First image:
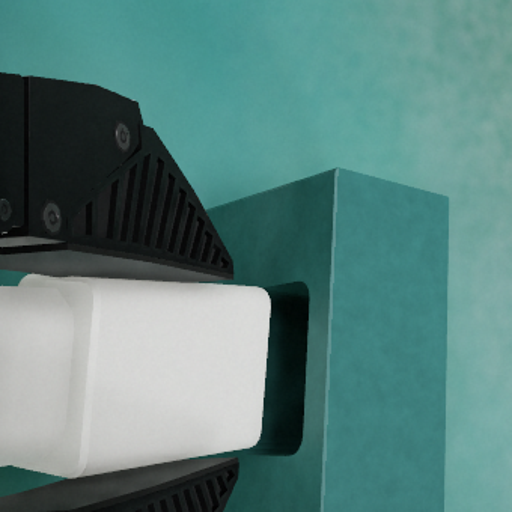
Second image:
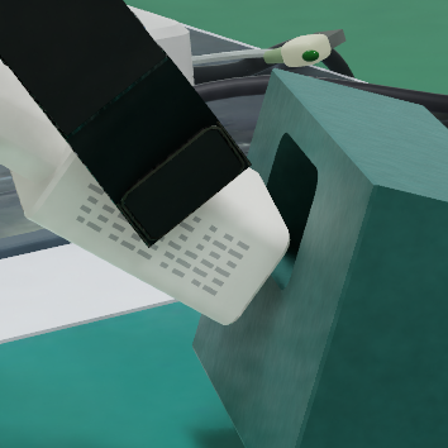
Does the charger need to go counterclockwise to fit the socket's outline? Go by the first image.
Yes
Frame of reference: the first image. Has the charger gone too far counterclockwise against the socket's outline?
No
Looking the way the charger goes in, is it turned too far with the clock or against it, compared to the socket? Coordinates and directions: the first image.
With it
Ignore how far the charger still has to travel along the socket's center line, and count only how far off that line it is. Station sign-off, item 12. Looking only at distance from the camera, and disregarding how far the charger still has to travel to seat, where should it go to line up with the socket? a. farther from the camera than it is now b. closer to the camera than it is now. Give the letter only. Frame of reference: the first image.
b
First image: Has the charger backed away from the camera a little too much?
Yes
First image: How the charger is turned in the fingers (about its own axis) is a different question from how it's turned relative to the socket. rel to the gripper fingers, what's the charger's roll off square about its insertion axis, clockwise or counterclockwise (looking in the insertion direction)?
clockwise
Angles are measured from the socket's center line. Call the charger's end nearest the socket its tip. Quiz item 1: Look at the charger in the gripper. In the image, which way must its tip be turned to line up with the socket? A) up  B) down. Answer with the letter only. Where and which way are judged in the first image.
B
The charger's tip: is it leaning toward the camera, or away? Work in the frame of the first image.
away
